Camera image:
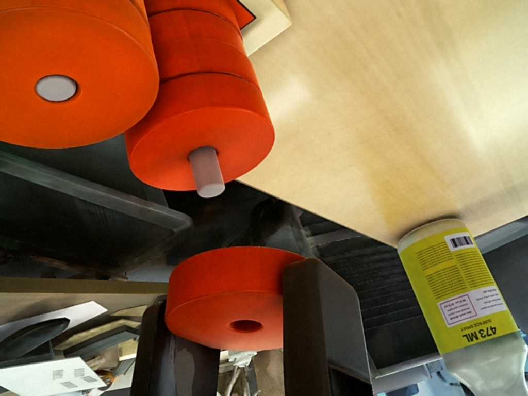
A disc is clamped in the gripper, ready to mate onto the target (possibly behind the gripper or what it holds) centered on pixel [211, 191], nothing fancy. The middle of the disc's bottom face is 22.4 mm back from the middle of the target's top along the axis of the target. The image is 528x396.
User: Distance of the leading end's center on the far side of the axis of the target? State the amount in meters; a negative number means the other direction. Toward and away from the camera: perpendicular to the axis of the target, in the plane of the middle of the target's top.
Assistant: 0.007

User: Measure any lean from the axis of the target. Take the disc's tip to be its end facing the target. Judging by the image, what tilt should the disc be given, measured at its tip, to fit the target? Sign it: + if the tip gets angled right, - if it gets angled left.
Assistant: -14°

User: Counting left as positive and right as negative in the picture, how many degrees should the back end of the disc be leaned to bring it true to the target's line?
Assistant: -14°

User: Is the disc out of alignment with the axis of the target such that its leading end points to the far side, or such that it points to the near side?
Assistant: far side

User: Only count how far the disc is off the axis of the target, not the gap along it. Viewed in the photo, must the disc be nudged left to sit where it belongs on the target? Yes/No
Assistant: Yes

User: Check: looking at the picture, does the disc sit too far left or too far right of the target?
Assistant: Too far right

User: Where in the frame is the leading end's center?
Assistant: [248, 283]

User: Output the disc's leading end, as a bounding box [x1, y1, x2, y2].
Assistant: [169, 245, 325, 313]

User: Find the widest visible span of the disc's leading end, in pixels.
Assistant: 156 px

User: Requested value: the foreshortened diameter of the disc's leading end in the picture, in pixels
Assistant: 68 px

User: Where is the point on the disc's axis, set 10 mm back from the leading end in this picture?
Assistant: [247, 324]

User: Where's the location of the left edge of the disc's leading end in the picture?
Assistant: [171, 287]

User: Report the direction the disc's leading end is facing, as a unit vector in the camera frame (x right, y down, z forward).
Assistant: [-0.01, -0.82, 0.58]

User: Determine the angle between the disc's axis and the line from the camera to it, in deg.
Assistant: 65 deg

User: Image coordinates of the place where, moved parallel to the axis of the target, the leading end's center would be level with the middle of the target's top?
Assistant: [226, 201]
